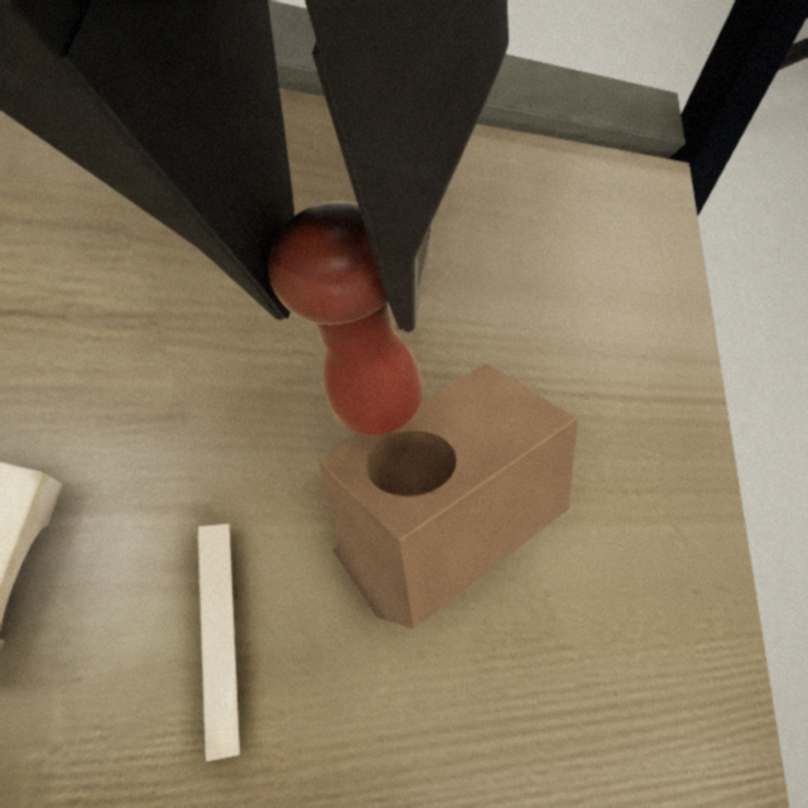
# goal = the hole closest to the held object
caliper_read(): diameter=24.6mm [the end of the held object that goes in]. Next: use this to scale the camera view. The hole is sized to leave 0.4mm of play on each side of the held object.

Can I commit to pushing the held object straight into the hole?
No. Swing the held object's rear end 5° right and 14° away from the camera, pivoting on its leading end. Move the held object 6.6 mm right and 3.0 mm toward the camera. Then slide it straight in.
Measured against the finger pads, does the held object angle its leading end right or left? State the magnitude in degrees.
1° right
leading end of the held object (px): (377, 397)
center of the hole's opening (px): (410, 461)
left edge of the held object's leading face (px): (332, 406)
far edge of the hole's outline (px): (406, 431)
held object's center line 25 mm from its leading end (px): (358, 334)
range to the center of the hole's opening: 18.2 cm
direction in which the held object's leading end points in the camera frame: [0.14, 0.57, 0.81]
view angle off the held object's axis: 38°
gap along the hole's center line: 22.2 mm
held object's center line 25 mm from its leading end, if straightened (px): (364, 317)
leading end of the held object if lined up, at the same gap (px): (403, 401)
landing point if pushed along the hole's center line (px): (386, 457)
